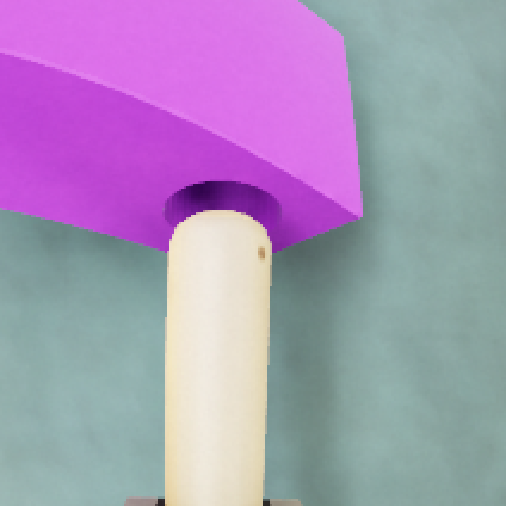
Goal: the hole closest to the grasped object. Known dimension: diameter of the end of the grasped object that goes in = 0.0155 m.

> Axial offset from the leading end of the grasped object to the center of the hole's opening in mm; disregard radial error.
6.0 mm
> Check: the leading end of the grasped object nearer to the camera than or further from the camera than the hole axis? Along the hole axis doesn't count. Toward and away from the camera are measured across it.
Nearer
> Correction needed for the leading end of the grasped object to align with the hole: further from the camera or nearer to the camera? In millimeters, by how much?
8.9 mm further
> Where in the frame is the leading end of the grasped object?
(221, 215)
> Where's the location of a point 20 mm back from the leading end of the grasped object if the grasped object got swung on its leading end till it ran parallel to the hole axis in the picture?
(217, 332)
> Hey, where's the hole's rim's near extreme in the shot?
(224, 180)
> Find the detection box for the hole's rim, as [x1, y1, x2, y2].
[163, 180, 282, 240]
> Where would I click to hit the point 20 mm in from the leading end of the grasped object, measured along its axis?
(217, 338)
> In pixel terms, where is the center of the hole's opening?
(222, 213)
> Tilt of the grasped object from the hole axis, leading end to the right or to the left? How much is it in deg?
0.1 deg right
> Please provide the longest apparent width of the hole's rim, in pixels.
119
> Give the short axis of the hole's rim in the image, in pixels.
60
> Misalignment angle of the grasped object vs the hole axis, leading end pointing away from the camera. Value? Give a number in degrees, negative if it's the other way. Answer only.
-12.2
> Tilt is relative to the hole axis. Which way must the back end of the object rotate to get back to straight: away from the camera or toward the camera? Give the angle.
Toward the camera, 12.2°
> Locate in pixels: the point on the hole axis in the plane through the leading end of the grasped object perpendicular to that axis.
(221, 242)
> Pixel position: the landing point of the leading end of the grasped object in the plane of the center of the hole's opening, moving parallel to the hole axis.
(222, 185)
